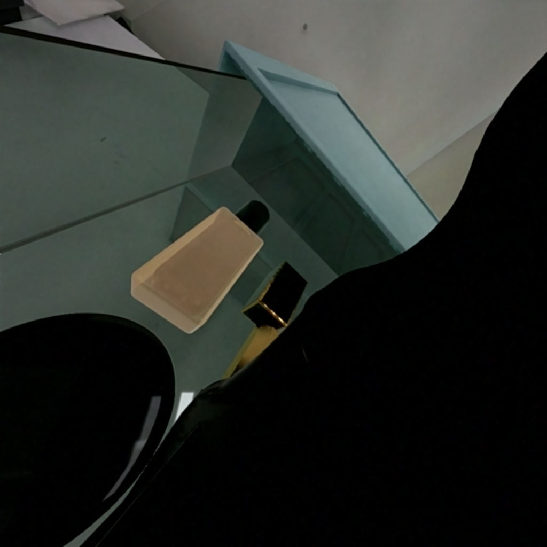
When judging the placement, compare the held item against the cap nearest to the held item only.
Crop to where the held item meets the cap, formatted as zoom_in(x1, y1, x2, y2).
zoom_in(220, 300, 320, 400)
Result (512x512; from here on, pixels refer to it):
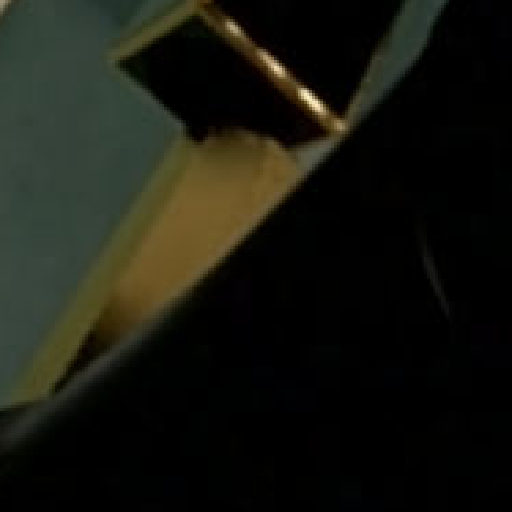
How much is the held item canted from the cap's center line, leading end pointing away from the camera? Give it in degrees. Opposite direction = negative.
1.6
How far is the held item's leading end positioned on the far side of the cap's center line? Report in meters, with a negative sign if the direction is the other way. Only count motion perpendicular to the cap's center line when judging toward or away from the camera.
0.003
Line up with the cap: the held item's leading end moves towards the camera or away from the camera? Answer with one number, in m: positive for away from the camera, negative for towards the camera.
-0.003
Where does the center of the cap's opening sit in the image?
[217, 97]
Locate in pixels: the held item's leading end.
[248, 173]
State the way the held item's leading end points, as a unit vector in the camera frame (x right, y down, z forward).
[0.43, -0.57, 0.70]
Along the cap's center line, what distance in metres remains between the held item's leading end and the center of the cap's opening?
0.004 m
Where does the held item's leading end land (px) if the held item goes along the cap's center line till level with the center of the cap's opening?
[265, 142]
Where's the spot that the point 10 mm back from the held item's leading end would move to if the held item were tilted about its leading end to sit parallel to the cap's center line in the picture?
[205, 253]
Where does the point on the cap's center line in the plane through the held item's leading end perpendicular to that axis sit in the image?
[199, 127]
